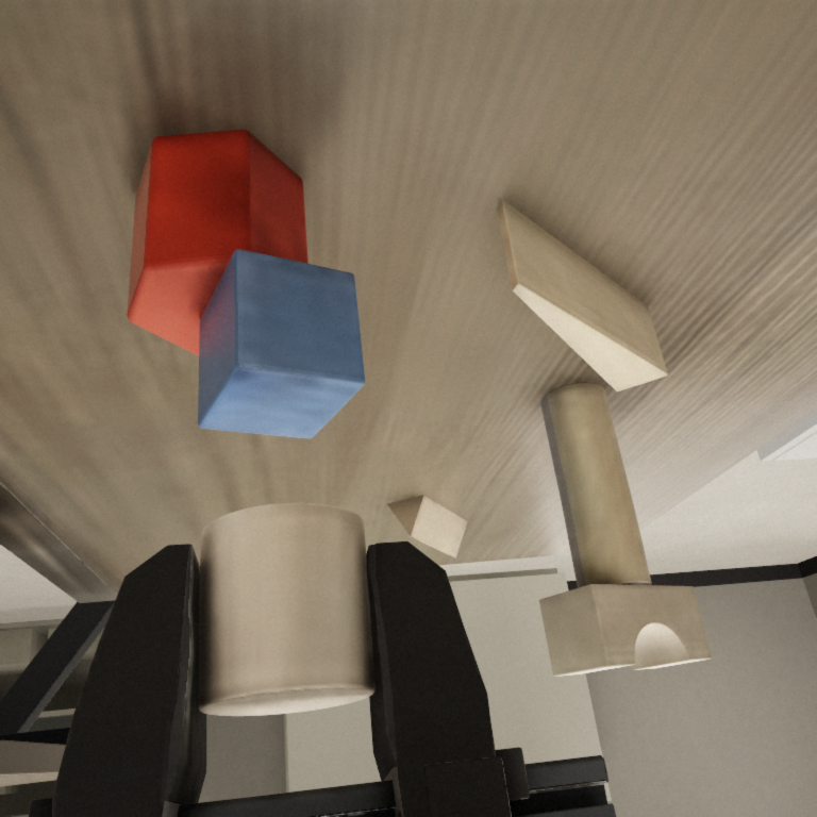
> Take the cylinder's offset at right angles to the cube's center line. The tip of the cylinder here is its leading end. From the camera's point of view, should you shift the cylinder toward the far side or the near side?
The far side
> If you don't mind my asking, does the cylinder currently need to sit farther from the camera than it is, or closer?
farther
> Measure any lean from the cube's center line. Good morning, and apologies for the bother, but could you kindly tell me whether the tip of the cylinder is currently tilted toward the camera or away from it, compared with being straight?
Away
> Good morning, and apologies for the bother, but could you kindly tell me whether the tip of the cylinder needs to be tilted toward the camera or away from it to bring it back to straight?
Toward
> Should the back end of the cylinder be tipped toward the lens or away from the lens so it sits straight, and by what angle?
Away from the lens, 2.8°
